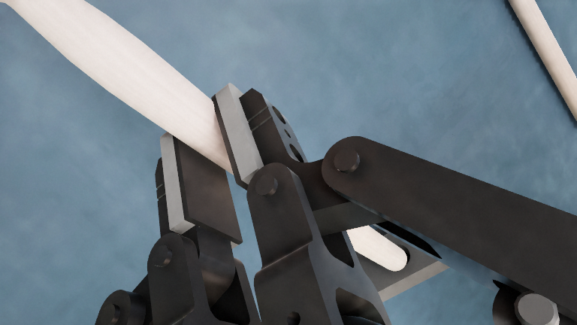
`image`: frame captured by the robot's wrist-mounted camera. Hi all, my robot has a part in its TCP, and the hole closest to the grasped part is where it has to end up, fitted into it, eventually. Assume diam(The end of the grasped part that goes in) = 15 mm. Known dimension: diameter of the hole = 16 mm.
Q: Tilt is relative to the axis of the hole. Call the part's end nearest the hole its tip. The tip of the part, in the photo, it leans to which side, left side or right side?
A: right
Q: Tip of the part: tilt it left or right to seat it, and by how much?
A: Left by 10°
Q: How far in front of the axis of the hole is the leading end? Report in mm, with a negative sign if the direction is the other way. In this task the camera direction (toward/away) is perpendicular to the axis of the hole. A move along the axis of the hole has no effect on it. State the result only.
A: +3
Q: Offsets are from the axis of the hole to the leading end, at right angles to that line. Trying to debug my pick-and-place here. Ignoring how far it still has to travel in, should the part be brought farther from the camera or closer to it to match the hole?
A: Farther
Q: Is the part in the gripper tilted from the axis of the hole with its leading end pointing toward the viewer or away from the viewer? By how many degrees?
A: Away, 5°
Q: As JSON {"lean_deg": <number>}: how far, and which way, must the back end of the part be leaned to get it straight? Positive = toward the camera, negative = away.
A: {"lean_deg": -5}
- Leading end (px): (396, 259)
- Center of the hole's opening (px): (396, 256)
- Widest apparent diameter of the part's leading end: 23 px
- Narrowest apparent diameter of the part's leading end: 22 px
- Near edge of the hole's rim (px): (403, 267)
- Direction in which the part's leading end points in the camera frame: [0.54, 0.42, 0.73]
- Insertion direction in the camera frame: [0.43, 0.57, 0.70]
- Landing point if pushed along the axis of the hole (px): (397, 261)
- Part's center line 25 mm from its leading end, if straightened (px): (386, 242)
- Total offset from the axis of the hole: 3 mm
